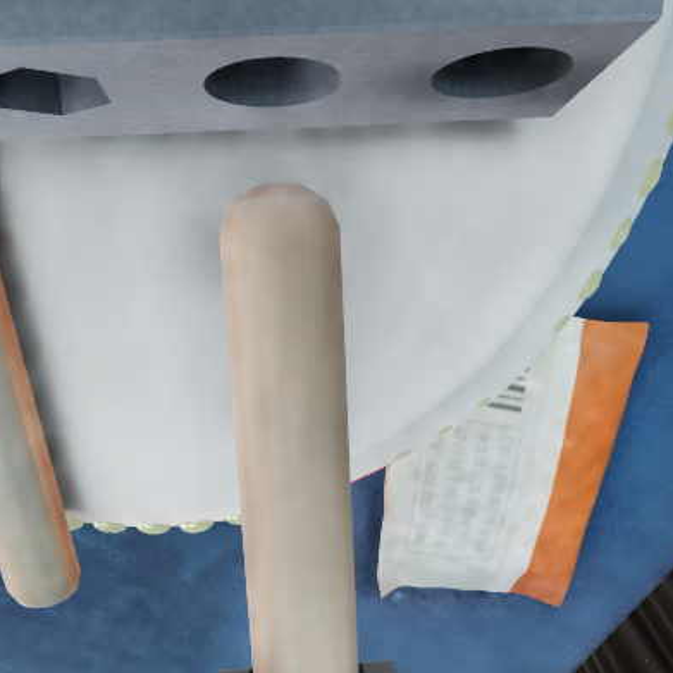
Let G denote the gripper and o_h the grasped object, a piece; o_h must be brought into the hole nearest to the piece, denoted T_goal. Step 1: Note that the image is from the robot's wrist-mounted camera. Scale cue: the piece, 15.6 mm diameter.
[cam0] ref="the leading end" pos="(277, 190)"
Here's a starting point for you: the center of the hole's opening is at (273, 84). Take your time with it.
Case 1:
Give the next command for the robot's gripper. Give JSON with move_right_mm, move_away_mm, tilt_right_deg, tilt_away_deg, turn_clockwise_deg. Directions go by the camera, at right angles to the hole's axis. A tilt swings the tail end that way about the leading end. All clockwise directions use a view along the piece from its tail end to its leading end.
{"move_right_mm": 0.2, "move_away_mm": 1.7, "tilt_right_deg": -1, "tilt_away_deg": 0, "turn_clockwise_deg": 0}

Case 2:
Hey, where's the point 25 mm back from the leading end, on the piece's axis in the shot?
(289, 388)

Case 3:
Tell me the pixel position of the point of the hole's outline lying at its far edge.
(274, 106)

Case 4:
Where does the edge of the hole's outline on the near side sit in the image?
(272, 57)

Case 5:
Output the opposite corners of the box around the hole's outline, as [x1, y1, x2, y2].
[203, 56, 342, 107]

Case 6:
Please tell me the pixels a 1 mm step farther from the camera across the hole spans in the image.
2.8

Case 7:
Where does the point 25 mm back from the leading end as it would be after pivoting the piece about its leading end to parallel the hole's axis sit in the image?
(287, 389)

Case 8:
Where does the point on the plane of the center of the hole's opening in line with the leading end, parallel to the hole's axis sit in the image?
(271, 79)
